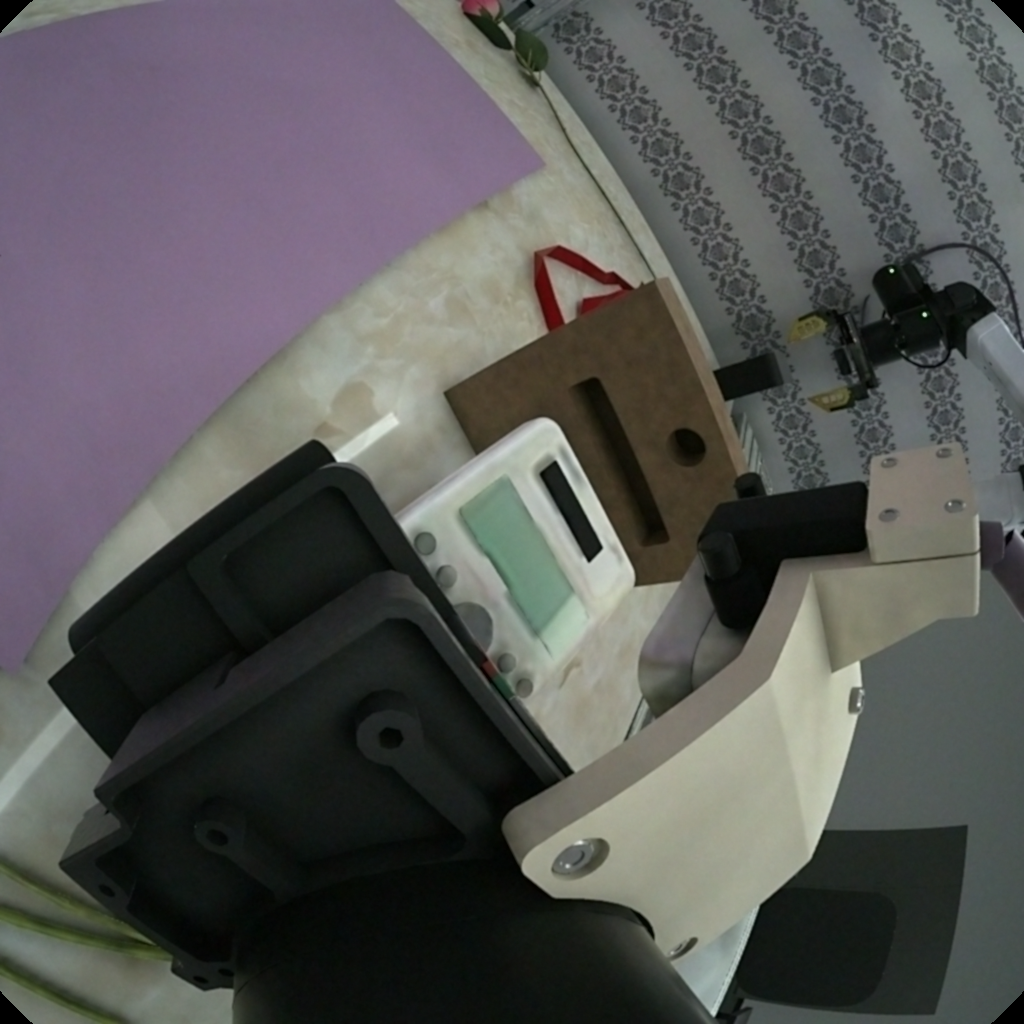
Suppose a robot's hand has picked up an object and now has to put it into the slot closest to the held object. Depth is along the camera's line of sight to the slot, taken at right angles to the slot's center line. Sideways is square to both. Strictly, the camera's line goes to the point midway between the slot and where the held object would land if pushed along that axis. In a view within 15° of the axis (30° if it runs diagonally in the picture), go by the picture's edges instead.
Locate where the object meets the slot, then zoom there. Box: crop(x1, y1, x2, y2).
crop(340, 270, 780, 710)
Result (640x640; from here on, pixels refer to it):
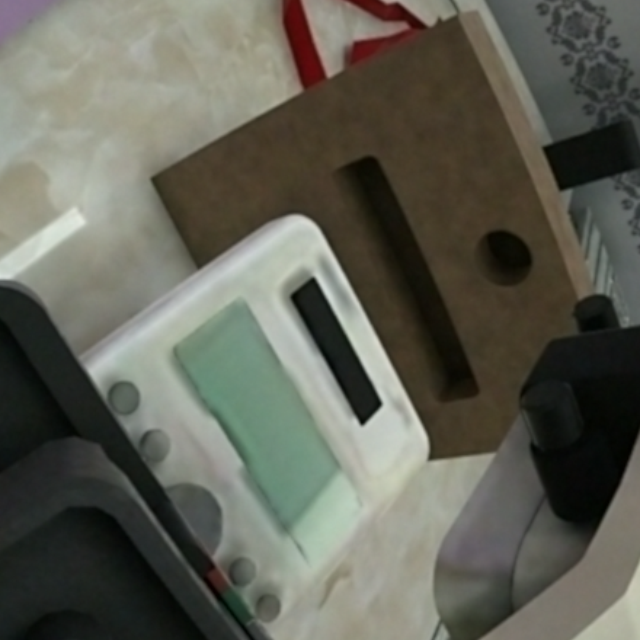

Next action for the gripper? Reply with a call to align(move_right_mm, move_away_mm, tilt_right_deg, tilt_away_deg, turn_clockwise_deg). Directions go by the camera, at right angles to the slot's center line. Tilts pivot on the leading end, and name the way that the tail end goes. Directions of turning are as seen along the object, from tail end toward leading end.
align(-0.4, 2.1, 3, -14, 0)
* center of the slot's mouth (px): (409, 285)
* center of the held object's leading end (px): (364, 337)
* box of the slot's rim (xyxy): [328, 151, 483, 404]
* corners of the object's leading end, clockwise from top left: (287, 223), (315, 214), (434, 444), (404, 443)
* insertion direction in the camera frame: [0.54, -0.47, 0.70]
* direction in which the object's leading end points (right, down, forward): [0.67, -0.55, 0.50]
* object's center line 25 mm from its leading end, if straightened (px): (321, 385)
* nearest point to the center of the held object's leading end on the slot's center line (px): (359, 341)
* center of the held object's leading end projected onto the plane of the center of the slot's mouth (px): (414, 282)
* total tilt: 14.2°
